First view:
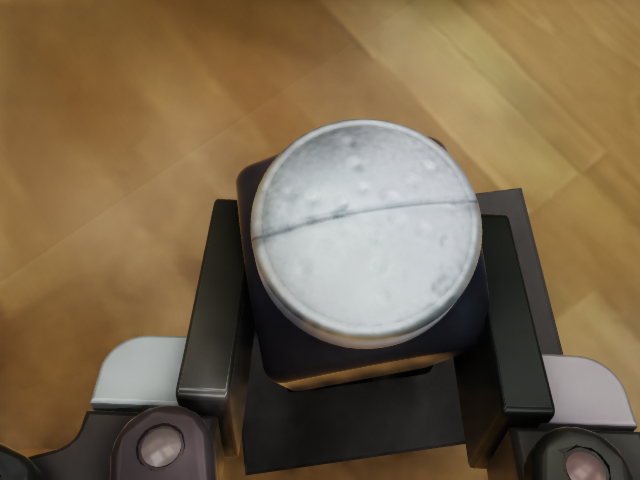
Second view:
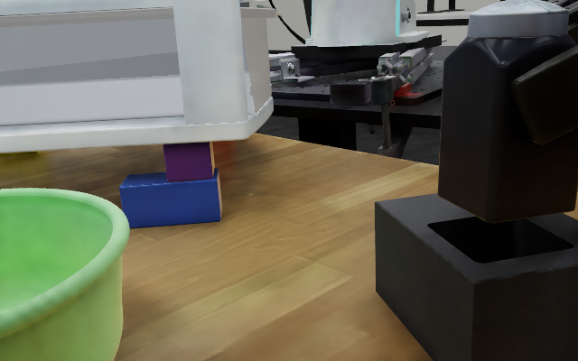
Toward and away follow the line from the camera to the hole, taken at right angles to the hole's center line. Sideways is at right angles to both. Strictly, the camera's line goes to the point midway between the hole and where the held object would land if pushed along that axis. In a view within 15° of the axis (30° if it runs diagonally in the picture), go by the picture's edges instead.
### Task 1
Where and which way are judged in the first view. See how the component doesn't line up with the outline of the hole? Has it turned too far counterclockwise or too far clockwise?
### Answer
counterclockwise
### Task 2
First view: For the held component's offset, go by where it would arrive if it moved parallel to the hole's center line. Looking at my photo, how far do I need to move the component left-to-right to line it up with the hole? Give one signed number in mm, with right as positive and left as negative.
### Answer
+0.6 mm
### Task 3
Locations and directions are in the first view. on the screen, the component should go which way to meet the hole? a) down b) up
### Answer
b
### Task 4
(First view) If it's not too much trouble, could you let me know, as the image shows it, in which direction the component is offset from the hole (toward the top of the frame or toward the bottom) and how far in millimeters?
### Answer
Toward the bottom of the frame, 1.6 mm
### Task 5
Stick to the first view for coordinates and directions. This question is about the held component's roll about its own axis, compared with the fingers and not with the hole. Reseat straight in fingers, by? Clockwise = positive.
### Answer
+13°
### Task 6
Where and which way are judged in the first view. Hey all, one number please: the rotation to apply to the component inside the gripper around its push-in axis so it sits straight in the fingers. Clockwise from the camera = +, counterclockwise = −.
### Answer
13°
